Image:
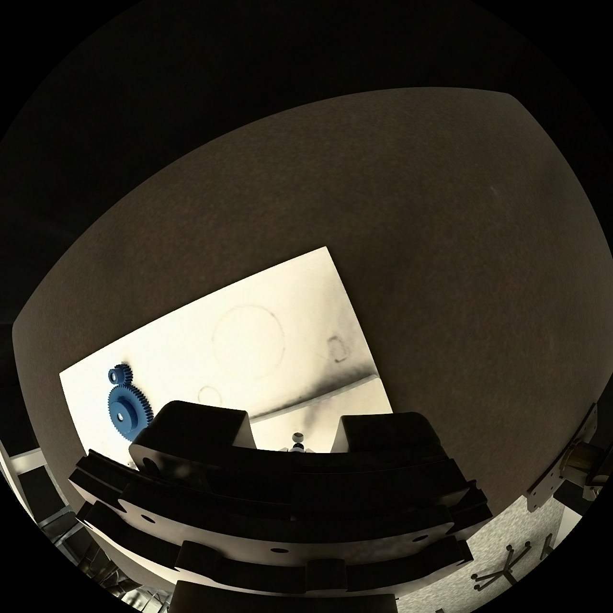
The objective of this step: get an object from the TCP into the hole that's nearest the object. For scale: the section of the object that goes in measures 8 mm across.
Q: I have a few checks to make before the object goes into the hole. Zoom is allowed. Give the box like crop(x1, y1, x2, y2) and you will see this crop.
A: crop(240, 390, 340, 490)
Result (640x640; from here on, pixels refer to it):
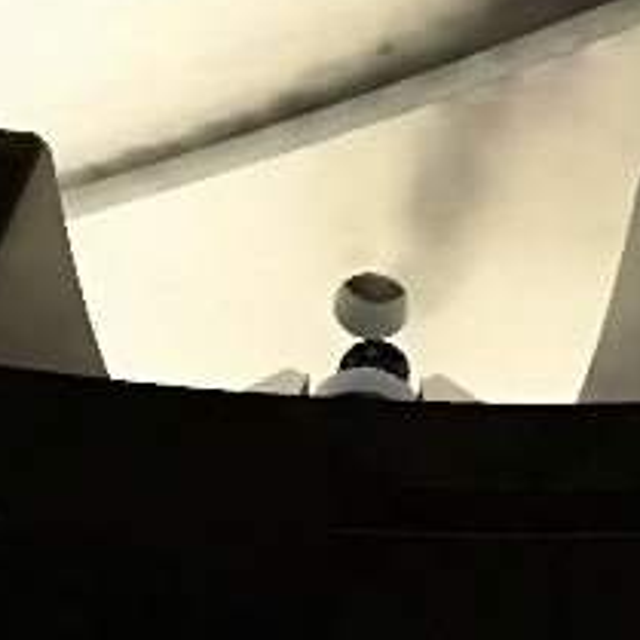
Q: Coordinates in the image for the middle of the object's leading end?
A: [374, 370]
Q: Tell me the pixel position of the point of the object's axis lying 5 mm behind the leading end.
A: [371, 384]
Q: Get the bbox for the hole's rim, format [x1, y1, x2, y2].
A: [333, 273, 409, 339]
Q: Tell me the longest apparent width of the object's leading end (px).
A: 72 px
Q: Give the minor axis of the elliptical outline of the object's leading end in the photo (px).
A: 63 px
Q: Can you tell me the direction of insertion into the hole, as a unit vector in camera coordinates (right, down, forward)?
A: [0.04, 0.11, 0.99]
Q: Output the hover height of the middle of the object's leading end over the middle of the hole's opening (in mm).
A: 12.5 mm
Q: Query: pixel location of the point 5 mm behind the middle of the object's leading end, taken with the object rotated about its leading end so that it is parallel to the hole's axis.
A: [371, 390]
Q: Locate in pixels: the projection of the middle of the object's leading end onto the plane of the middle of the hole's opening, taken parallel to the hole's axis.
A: [381, 324]
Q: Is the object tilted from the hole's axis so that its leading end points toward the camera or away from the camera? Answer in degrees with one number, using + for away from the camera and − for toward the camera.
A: 9
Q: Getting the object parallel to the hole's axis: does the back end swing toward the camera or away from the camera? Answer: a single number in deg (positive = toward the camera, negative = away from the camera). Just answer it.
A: -9
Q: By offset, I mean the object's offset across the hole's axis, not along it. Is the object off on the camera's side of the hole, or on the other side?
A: the other side
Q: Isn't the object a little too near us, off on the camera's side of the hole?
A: No
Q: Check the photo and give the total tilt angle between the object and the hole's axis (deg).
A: 9 deg
